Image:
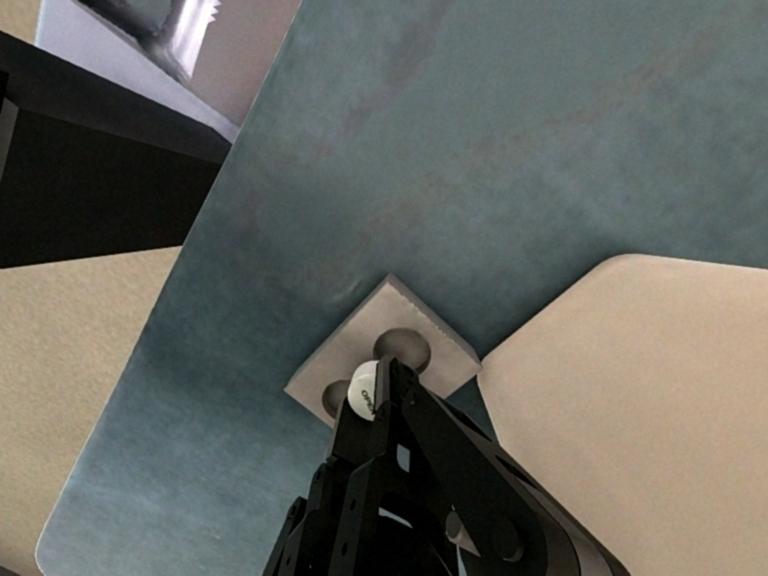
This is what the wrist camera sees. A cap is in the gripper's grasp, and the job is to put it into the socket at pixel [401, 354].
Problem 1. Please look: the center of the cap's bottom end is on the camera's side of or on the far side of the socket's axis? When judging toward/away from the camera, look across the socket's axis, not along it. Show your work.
Leading end at x=378, y=383, socket at x=401, y=354
Gap along the axis ≈ 4.7 mm
Pushed straight in, it lands at x=379, y=378
Its miss has a component of 27.3 px away from the camera
Scale that way ≈ 1.4 px/mm
Offset = 27.3 / 1.4 = 19.5 mm
Answer: Far side
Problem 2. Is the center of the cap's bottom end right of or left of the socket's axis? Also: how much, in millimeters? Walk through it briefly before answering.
Leading end at x=378, y=383, socket at x=401, y=354
Gap along the axis ≈ 4.7 mm
Pushed straight in, it lands at x=379, y=378
Its miss has a component of 19.6 px left
Scale that way ≈ 1.62 px/mm
Offset = 19.6 / 1.62 = 12.1 mm
Answer: 12.1 mm left
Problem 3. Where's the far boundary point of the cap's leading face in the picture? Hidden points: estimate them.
x=375, y=404
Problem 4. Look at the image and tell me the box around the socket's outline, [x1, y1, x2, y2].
[372, 327, 431, 379]
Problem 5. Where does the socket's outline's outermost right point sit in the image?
x=430, y=358
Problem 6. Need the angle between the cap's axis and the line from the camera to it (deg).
38
